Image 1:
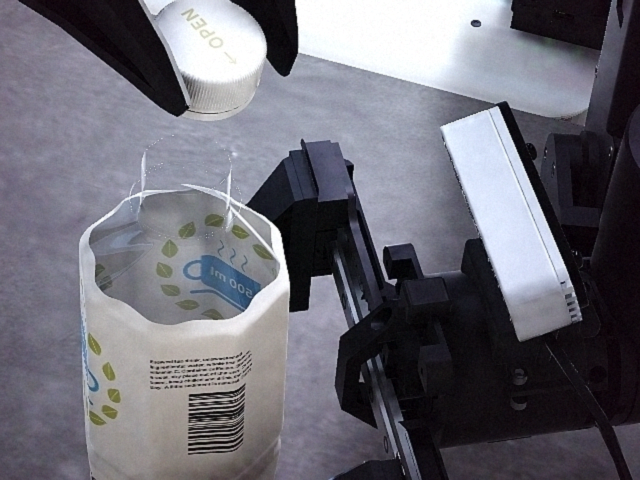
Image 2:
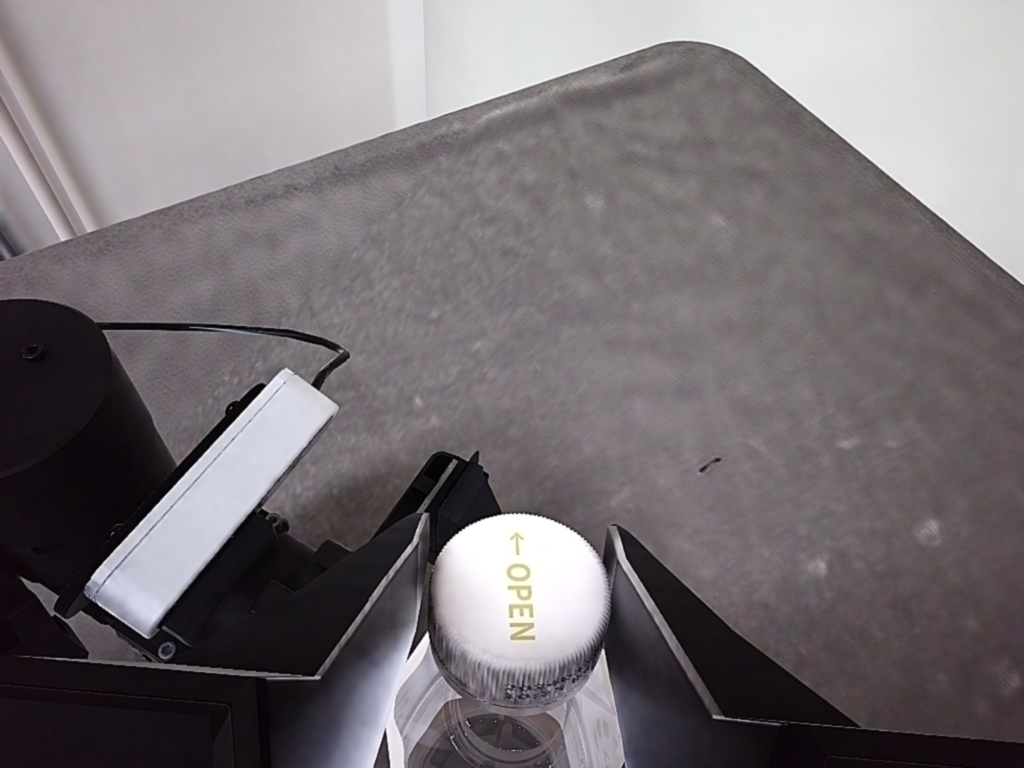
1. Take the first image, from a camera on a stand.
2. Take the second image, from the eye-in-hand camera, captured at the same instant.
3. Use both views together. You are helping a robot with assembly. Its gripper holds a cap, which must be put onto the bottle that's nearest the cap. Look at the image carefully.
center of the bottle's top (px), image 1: (186, 163)
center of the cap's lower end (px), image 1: (200, 75)
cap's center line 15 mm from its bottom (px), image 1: (209, 38)
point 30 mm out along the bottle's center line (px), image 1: (189, 78)
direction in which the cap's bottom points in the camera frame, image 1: [-0.22, 0.54, 0.81]
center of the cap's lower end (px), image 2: (515, 631)
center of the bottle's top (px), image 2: (515, 686)
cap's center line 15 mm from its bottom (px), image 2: (521, 584)
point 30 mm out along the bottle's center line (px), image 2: (524, 648)
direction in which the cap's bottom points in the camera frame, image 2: [-0.07, 0.74, 0.67]
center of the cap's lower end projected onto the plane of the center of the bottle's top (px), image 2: (506, 675)
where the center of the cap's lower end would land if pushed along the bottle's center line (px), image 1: (196, 165)
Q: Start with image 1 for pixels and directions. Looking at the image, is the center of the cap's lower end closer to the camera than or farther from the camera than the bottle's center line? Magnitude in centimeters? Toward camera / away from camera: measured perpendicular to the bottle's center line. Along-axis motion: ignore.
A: closer, 0.06 cm
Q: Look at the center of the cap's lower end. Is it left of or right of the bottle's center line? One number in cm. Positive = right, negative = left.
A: 0.28
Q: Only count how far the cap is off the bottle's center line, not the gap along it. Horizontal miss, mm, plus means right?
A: 2.8 mm
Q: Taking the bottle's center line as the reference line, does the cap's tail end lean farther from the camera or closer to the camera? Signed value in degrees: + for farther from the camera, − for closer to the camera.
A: -11
